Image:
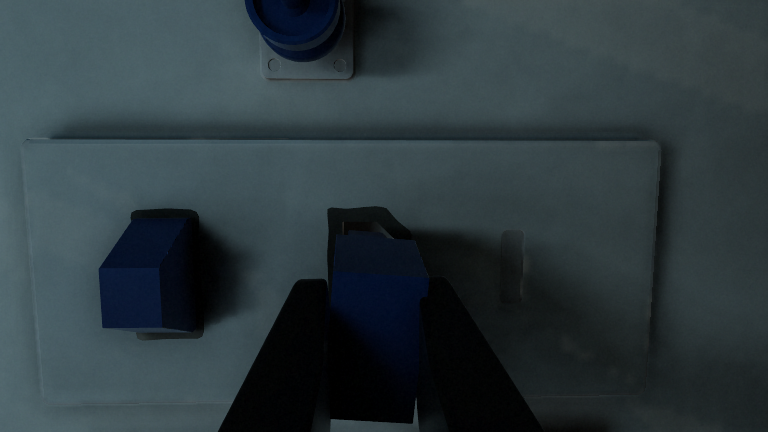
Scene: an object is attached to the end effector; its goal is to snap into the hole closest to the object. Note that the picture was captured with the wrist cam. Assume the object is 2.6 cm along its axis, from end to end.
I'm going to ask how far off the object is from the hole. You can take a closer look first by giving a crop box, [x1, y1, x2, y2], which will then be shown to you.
[230, 170, 460, 400]
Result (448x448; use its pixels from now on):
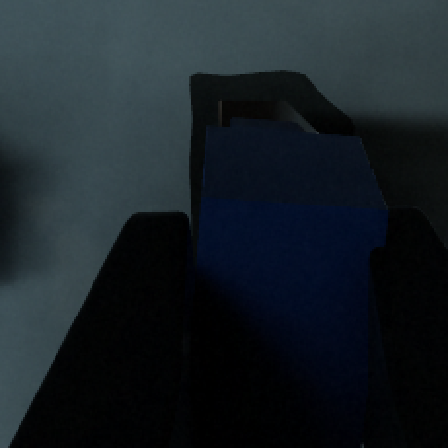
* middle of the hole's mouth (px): (270, 194)
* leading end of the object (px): (268, 208)
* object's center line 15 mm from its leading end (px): (271, 279)
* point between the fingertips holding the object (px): (256, 249)
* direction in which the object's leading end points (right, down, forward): [-0.05, -0.26, 0.97]
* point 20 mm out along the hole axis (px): (274, 253)
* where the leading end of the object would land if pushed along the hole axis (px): (267, 192)
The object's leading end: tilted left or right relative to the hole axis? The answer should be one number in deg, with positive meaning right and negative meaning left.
0
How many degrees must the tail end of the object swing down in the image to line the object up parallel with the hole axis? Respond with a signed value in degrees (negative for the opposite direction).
-8
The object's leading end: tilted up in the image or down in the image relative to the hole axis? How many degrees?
8 deg up
